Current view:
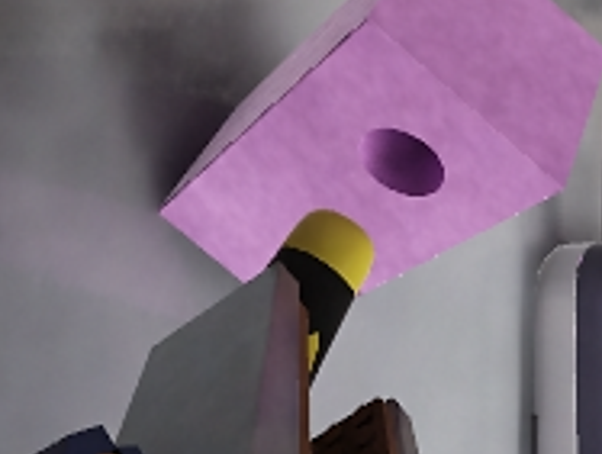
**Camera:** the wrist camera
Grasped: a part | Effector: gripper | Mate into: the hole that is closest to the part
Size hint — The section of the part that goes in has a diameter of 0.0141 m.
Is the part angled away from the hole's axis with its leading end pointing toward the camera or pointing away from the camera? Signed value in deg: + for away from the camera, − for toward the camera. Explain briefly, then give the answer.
If it were straight, the part would be seen about 56° from end-on
It's seen about 70° from end-on
Its tail end leans 70 - 56 = 14° away from the camera, so its leading end points toward the camera
Answer: -14
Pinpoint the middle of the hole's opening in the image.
[400, 163]
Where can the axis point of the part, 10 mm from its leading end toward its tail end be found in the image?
[314, 277]
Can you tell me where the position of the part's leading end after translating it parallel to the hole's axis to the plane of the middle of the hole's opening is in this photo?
[381, 161]
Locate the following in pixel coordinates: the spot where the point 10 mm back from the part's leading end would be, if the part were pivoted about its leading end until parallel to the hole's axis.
[319, 273]
